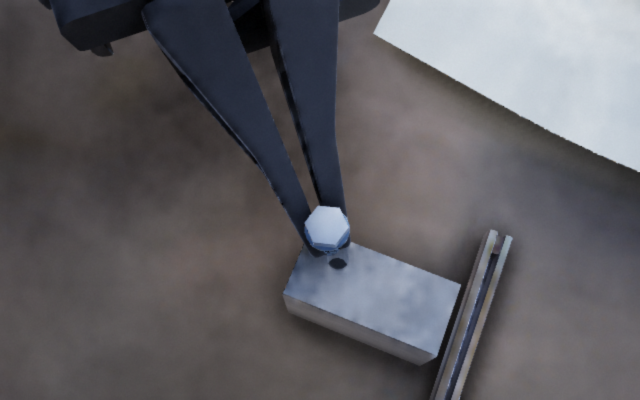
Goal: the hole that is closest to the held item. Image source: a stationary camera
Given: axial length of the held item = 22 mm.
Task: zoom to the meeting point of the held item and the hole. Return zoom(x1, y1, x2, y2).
zoom(280, 180, 380, 280)
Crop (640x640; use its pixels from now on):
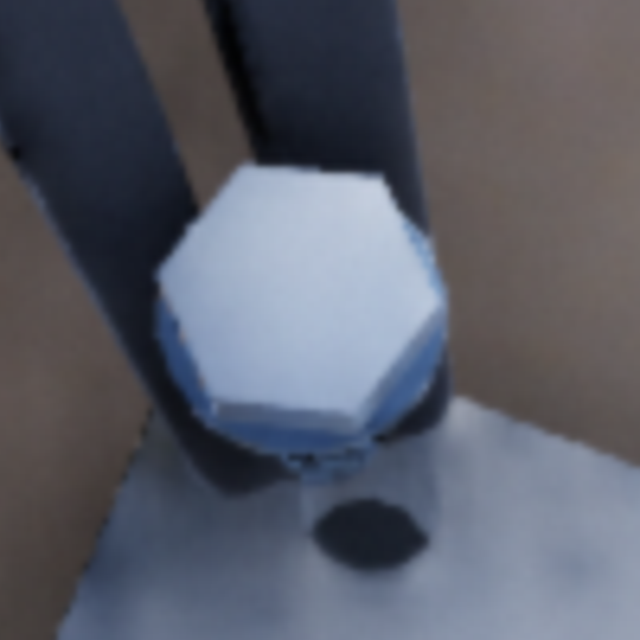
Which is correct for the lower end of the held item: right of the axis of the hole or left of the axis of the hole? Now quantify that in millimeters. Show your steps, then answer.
Bottom at (318, 425), hole at (371, 503)
Gap along the axis ≈ 11.1 mm
Pushed straight in, it lands at (317, 483)
Its miss has a component of 53.8 px left
Scale that way ≈ 20.87 px/mm
Offset = 53.8 / 20.87 = 2.6 mm
Answer: left, 2.6 mm
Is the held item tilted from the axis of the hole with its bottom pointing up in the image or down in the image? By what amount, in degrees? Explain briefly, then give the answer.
Bottom at (318, 425)
20 mm back along its center line: (299, 299)
If it were straight, that would be at (321, 302)
The difference has a component of 3.9 px up in the image
At about 23.53 px/mm, that's 3.9 / 23.53 = 0.2 mm
Its back end leans asin(0.2 / 20) = 1° that way, so its bottom points down in the image
Answer: down, 1 degree
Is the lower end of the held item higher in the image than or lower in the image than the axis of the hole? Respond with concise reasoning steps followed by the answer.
Bottom at (318, 425), hole at (371, 503)
Gap along the axis ≈ 11.1 mm
Pushed straight in, it lands at (317, 483)
Its miss has a component of 19.9 px up in the image
Scale that way ≈ 20.36 px/mm
Offset = 19.9 / 20.36 = 1.0 mm
Answer: higher
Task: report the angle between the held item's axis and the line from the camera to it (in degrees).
15 degrees
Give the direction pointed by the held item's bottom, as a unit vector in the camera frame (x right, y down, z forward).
[0.05, 0.33, 0.94]
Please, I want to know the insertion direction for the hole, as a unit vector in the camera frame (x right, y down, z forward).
[0.01, 0.32, 0.95]
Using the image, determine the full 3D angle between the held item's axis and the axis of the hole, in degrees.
3 degrees
